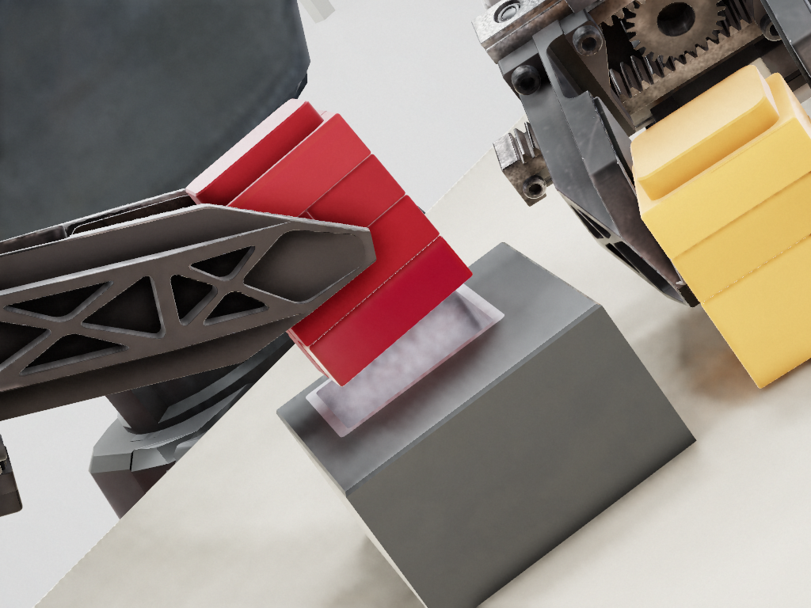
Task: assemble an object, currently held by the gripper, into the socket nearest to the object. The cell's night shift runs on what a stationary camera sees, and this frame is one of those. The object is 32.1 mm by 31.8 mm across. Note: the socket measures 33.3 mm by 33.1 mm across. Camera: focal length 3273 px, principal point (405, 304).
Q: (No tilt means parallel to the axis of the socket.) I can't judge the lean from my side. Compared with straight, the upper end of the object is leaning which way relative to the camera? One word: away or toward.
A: away

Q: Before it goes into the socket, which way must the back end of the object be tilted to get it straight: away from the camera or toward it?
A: The back end must be tilted 6° toward the camera.

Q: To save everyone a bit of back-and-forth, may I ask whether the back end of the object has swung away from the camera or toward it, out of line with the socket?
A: Away

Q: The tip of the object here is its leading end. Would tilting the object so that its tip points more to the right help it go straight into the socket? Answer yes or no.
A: no

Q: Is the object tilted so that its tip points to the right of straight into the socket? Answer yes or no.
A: yes

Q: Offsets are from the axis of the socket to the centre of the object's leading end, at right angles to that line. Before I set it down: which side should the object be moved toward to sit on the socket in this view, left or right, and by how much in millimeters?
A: Left, 2.4 millimeters

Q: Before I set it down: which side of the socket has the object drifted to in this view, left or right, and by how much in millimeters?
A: Right, 2.4 millimeters
